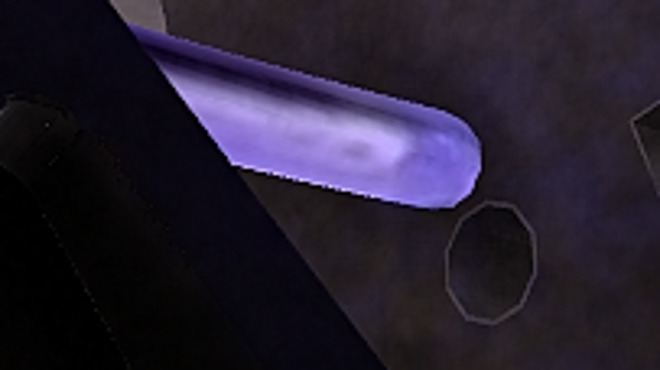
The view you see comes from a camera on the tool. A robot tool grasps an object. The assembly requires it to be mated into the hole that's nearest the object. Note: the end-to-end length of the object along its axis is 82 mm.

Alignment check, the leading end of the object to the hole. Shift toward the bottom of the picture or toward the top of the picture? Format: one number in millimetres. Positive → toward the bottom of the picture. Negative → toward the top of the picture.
5.7
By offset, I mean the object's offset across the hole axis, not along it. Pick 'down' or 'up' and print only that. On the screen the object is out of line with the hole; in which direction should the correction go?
down
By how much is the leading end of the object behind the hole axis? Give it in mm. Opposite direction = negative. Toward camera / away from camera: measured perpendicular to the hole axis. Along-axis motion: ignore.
-0.6
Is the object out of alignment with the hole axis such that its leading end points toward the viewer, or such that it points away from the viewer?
toward
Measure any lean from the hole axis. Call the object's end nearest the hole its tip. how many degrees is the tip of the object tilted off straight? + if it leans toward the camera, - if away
+3.7°
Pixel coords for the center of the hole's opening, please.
(489, 262)
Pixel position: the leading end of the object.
(458, 167)
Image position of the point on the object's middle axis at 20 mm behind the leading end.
(229, 101)
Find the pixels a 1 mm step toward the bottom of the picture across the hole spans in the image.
14.2
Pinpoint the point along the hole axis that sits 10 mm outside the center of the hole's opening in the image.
(390, 235)
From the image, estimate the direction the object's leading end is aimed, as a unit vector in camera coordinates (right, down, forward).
[0.81, 0.27, 0.51]
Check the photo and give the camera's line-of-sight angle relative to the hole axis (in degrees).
42.8°
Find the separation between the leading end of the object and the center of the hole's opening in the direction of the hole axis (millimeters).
6.1 mm
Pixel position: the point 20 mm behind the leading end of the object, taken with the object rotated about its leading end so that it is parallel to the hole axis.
(242, 100)
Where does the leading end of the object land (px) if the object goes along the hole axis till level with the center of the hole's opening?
(516, 185)
